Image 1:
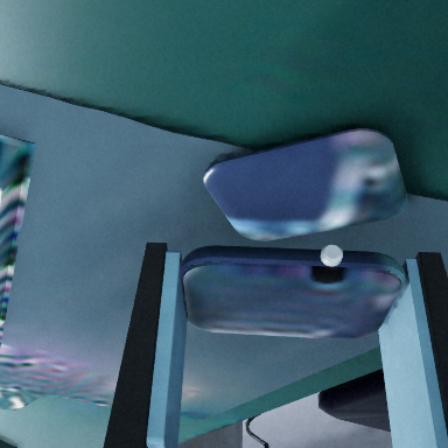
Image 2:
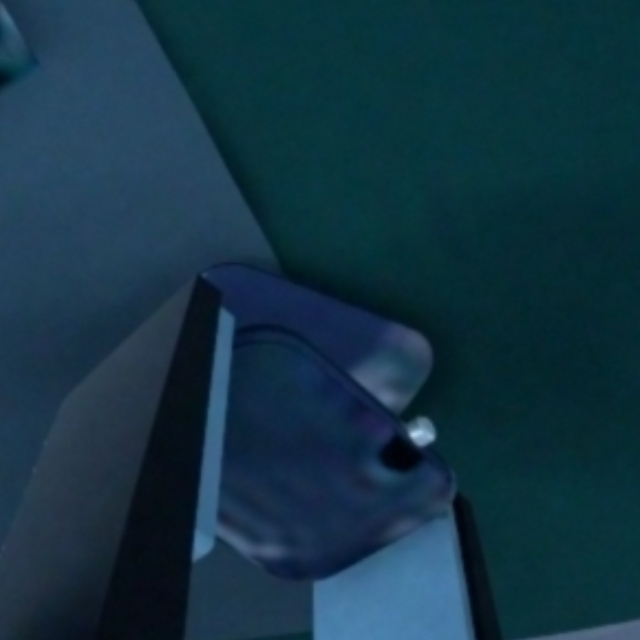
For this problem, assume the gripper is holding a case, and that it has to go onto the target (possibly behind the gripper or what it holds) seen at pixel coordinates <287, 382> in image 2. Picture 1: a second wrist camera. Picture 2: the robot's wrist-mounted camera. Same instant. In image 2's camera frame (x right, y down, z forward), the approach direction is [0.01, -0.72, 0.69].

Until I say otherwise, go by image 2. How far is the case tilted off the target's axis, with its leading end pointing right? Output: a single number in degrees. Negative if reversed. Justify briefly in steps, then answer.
Leading end at (293, 450)
10 mm back along its center line: (293, 500)
If it were straight, that would be at (294, 500)
The difference has a component of 1.0 px left
At about 7.24 px/mm, that's 1.0 / 7.24 = 0.1 mm
Its tail end leans asin(0.1 / 10) = 1° that way, so its leading end points right
Answer: +1

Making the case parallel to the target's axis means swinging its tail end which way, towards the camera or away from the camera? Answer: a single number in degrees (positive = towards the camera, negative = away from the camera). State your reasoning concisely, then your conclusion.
If it were straight, the case would be seen about 44° from end-on
It's seen about 44° from end-on
Its tail end leans 44 - 44 = 0°
Answer: 0

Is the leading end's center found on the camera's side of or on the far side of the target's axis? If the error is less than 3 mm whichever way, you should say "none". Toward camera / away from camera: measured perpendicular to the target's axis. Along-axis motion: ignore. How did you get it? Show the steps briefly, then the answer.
Image 2: leading end at (293, 450), target at (287, 382)
Image 1: leading end at (285, 280), target at (306, 196)
Let g be the gap along the axis, d the offset away from image 2's camera, and s the offset to the right in image 2
s ≈ 0.9 mm
In image 2 it looks 10.1 mm out along the axis: 0.63 g + 0.78 d = 10.1
In image 1 it looks -5.3 mm across the axis (right is positive): 0.62 d + 0.78 s = -5.3
Solving: g = 28.0 mm, d = -9.7 mm
Answer: Camera's side

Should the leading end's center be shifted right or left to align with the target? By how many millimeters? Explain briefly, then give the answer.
Leading end at (293, 450), target at (287, 382)
Gap along the axis ≈ 28.0 mm
Pushed straight on, it lands at (292, 338)
Its miss has a component of 4.9 px right
Scale that way ≈ 5.63 px/mm
Offset = 4.9 / 5.63 = 0.9 mm
Answer: 0.9 mm left
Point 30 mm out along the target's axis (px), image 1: (312, 304)
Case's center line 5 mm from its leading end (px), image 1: (286, 301)
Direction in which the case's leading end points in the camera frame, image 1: [0.08, -0.82, 0.57]
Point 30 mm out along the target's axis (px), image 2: (288, 504)
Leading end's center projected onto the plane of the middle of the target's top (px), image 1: (282, 178)

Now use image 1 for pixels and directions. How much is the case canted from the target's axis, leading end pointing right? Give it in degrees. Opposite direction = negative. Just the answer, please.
+1

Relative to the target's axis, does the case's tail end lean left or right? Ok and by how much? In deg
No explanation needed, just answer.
1° left
